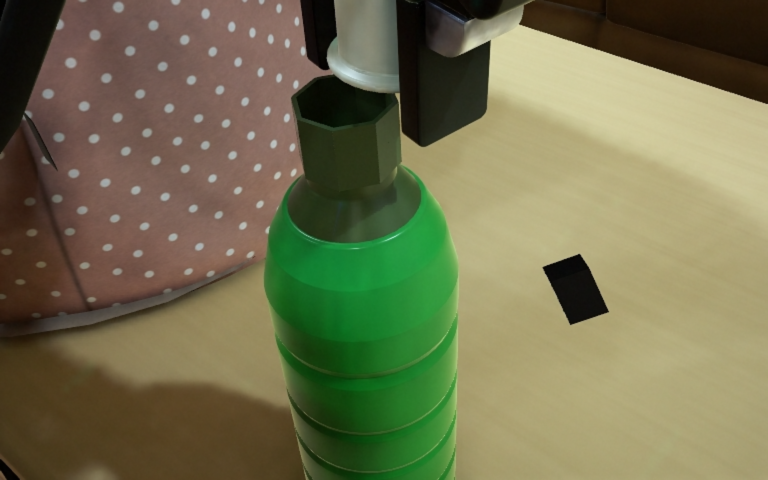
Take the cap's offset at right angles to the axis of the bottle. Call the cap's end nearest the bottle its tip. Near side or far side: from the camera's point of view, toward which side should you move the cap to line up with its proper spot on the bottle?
Far side
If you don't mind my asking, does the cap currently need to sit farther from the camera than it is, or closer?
farther
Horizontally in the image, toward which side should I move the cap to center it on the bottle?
The left.
